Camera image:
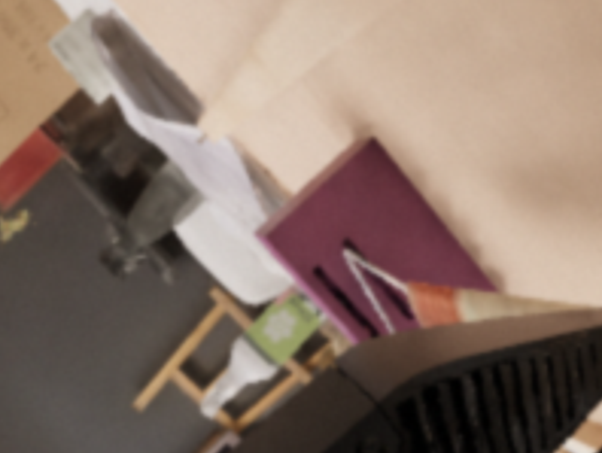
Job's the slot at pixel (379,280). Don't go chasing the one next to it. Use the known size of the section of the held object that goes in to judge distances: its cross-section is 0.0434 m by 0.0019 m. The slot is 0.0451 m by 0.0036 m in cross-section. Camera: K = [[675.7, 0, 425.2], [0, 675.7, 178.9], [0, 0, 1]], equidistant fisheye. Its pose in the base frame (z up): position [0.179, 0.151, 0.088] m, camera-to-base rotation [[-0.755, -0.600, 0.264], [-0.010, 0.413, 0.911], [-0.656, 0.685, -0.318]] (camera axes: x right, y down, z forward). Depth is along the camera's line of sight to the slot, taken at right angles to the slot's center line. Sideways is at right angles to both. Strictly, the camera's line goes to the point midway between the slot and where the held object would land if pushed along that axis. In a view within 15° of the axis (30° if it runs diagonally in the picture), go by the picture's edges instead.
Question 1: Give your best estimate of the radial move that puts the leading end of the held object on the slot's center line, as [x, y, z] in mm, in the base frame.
[-0.1, 0.0, -7.5]

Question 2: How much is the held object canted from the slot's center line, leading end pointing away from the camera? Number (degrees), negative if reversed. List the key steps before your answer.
Leading end at (370, 295)
50 mm back along its center line: (421, 308)
If it were straight, that would be at (423, 316)
The difference has a component of 5.1 px closer to the camera
At about 2.72 px/mm, that's 5.1 / 2.72 = 1.9 mm
Its tail end leans asin(1.9 / 50) = 2° that way, so its leading end points farther from the camera
Final answer: +2

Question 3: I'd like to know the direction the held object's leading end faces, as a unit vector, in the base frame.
[0.51, 0.86, 0.03]

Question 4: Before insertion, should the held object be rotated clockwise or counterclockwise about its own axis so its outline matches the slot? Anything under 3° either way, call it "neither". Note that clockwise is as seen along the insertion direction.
Counterclockwise

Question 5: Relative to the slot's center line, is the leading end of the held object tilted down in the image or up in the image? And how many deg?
Down, 3°

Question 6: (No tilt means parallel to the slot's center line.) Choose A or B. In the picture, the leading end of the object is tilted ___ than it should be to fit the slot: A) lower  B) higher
A
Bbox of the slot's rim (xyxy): [340, 236, 415, 321]
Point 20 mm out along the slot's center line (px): (398, 287)
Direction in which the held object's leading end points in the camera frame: [-0.41, 0.07, 0.91]

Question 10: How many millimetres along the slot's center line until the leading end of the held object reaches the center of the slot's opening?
Can't tell exactly from this far: roughly 0 to 27 mm. A closer look would help.
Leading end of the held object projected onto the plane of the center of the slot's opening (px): (366, 293)
